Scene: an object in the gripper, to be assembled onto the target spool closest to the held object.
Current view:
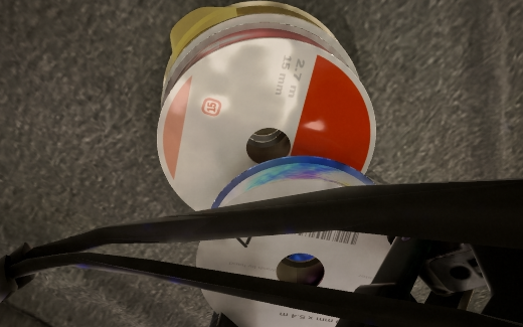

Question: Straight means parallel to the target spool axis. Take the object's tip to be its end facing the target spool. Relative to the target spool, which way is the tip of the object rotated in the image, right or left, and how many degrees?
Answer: Right, 6.2 degrees

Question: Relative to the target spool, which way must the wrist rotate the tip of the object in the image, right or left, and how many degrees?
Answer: Left, 6.2 degrees

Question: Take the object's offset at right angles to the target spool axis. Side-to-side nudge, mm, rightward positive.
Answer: -5.3 mm

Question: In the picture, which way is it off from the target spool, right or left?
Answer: right

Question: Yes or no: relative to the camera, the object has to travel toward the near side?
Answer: Yes

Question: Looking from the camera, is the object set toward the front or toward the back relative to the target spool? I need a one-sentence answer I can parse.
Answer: It is set toward the back.

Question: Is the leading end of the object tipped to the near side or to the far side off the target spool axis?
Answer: far side

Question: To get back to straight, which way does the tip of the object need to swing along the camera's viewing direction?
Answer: Toward the camera

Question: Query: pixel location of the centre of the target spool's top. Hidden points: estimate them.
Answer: [268, 148]

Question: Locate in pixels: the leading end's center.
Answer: [300, 243]

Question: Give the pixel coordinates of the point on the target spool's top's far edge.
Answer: [286, 230]

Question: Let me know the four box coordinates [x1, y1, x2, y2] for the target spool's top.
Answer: [156, 39, 376, 231]

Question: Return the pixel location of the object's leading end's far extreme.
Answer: [313, 313]

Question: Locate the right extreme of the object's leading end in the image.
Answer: [397, 229]

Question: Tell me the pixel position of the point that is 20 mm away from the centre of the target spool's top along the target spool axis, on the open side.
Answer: [272, 172]

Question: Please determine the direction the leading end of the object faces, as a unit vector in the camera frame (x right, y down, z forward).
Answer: [0.04, -0.48, 0.87]

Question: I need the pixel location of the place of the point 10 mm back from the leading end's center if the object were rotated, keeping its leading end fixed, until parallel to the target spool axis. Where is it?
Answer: [303, 259]

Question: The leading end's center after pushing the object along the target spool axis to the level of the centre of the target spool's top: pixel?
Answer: [290, 197]
